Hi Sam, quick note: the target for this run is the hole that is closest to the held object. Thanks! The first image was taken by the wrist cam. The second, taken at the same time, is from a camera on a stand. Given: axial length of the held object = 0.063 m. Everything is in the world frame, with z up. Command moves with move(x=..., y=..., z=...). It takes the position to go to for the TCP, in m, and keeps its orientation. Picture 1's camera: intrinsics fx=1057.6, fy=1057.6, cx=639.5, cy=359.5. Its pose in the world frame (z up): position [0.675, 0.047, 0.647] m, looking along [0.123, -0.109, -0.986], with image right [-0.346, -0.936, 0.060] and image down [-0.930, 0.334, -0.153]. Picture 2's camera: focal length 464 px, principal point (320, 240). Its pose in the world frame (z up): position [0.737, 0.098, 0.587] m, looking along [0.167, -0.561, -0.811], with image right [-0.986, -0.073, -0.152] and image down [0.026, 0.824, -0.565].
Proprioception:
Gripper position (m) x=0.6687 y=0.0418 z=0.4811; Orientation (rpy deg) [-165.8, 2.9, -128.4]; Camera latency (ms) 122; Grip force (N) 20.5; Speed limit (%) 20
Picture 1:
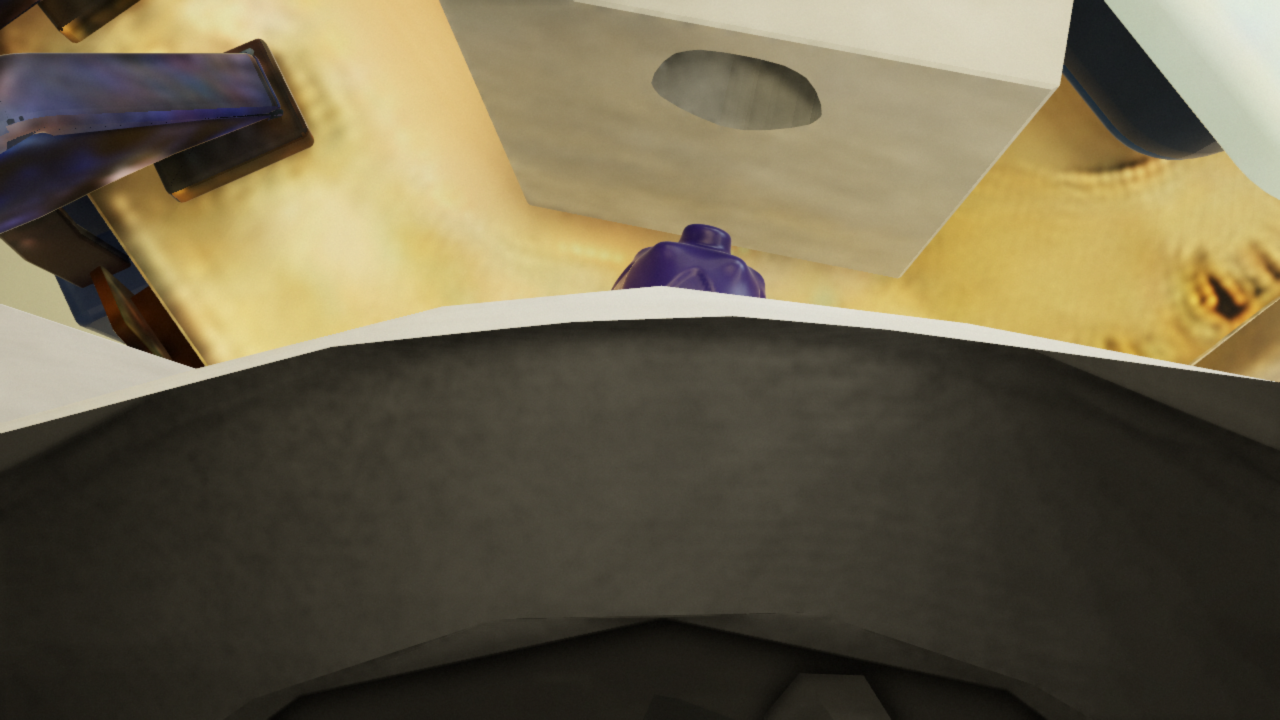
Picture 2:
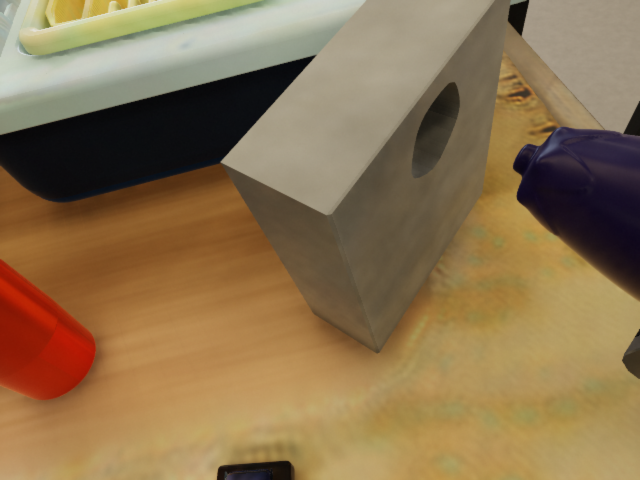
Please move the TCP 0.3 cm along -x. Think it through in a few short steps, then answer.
Now at x=0.6687 y=0.0418 z=0.4811
Move by x=-0.0030 y=0.0000 z=0.0000
x: 0.6687 - 0.0030 = 0.6657
y: 0.0418 + 0.0000 = 0.0418
z: 0.4811 + 0.0000 = 0.4811
Answer: move(x=0.6657, y=0.0418, z=0.4811)

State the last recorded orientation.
[-165.8, 2.9, -128.4]

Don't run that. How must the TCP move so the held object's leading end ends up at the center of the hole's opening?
move(x=0.6869, y=0.0303, z=0.4792)
